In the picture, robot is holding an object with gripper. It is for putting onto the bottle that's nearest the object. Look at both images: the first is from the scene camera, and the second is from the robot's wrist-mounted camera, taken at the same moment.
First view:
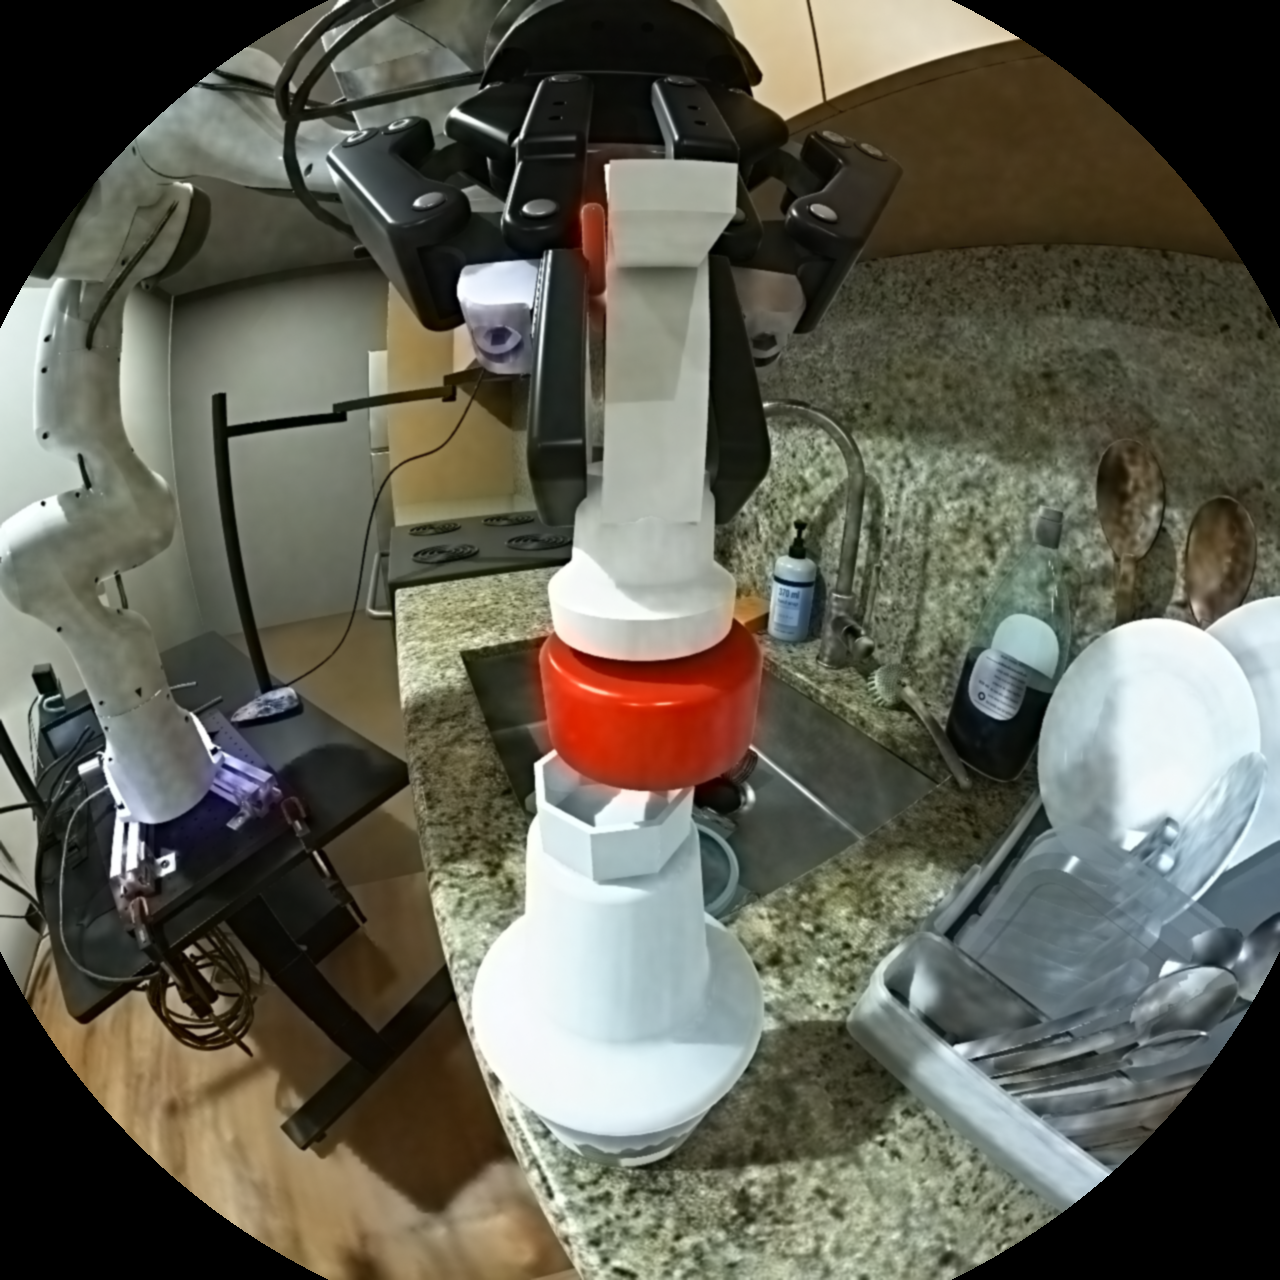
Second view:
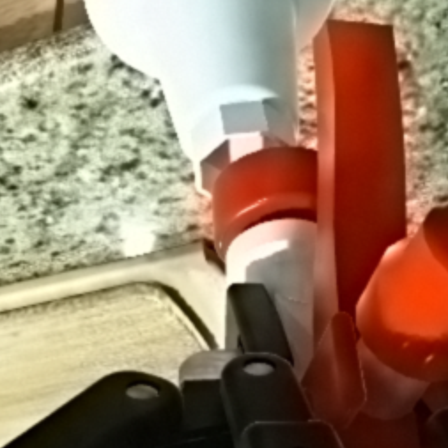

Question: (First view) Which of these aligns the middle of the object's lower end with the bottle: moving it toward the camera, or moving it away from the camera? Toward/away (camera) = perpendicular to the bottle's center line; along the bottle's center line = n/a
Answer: toward
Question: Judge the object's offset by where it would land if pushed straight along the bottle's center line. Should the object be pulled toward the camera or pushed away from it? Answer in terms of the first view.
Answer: pulled
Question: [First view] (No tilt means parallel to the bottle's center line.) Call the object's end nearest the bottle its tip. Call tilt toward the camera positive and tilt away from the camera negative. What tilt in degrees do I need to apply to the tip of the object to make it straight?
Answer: +3°
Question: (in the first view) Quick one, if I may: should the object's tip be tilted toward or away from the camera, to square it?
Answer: Toward
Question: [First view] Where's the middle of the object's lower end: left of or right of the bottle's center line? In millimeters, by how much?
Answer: right, 6.3 mm
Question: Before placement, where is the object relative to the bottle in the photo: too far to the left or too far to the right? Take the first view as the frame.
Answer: It's too far to the right.
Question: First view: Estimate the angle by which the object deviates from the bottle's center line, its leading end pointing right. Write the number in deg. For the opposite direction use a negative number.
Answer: 2
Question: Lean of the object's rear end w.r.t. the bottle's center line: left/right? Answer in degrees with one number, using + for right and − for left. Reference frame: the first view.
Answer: -2
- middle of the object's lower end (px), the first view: [651, 719]
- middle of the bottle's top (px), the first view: [612, 776]
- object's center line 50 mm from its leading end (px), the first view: [649, 384]
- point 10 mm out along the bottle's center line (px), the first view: [611, 726]
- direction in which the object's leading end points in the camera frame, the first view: [0.01, 0.89, 0.46]
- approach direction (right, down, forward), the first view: [-0.02, 0.91, 0.41]
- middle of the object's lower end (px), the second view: [279, 193]
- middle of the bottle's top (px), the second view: [246, 171]
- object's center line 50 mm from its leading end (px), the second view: [302, 381]
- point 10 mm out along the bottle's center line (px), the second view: [251, 200]
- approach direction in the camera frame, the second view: [-0.03, -0.73, 0.68]
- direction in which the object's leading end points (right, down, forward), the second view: [0.01, -0.77, 0.64]
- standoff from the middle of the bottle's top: 9.9 mm
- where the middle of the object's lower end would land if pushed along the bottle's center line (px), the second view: [273, 164]
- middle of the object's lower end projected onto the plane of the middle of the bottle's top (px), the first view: [649, 766]
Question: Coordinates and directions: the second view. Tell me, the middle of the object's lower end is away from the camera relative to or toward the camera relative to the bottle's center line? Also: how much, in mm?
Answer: toward, 0.3 mm
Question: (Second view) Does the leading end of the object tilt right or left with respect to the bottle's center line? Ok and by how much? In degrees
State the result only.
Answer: right, 3°
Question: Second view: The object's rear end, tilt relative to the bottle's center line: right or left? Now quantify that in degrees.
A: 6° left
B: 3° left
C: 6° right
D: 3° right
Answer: B
